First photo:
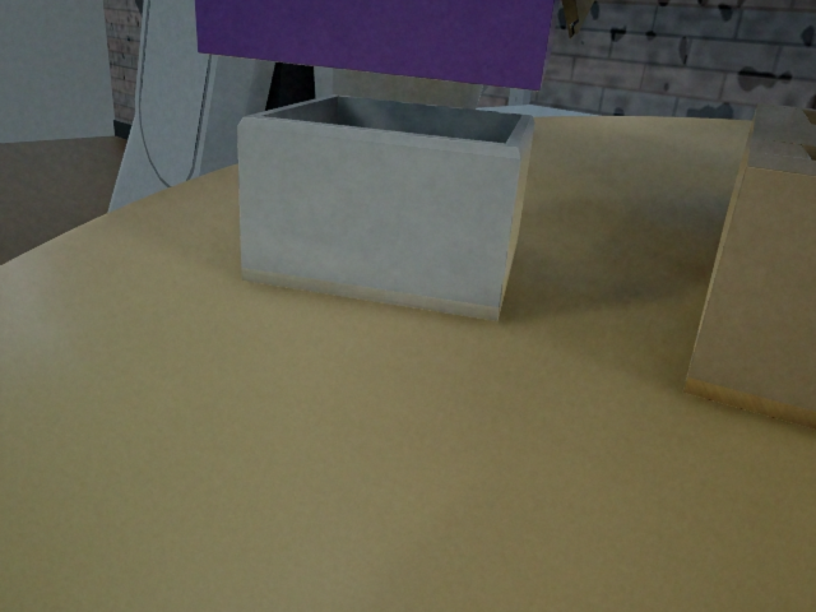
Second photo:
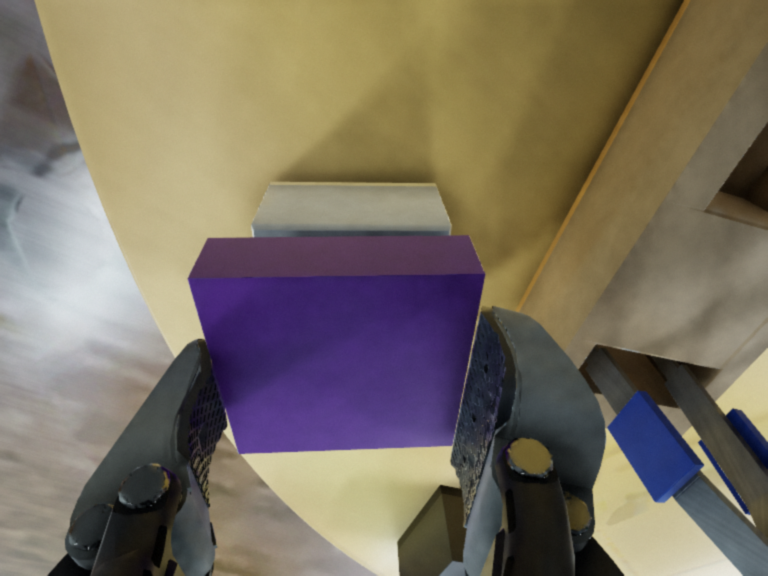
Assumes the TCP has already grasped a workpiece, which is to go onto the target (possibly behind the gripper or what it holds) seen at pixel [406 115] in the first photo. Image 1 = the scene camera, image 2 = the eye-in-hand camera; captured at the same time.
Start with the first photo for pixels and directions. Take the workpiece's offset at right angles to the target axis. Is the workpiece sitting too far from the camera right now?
Yes

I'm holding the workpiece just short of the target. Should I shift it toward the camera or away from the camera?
I should shift it toward the camera.

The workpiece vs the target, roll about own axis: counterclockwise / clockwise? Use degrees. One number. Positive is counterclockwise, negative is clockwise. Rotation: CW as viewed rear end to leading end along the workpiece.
0

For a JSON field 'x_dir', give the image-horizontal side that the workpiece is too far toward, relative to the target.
left

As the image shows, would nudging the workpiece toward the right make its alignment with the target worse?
No

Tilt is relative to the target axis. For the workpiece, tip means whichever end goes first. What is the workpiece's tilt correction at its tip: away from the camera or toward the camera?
The tip needs 3° toward the camera.

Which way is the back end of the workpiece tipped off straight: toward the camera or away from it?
The back end is tipped toward the camera.
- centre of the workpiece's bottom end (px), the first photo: (401, 56)
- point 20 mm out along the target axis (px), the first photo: (413, 23)
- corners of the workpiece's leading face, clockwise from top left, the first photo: (196, 53), (314, 33), (550, 58), (539, 91)
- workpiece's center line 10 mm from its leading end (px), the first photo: (404, 8)
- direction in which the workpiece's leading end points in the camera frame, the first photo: [-0.08, 0.89, 0.45]
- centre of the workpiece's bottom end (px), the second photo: (344, 332)
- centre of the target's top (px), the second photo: (353, 309)
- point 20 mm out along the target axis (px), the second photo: (352, 351)
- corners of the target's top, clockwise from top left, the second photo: (250, 227), (452, 228), (434, 373), (272, 375)
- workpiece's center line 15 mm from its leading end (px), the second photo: (343, 370)
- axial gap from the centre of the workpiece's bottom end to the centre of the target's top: 12.9 mm
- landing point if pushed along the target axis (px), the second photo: (345, 307)
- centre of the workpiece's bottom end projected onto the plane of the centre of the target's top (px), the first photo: (397, 114)
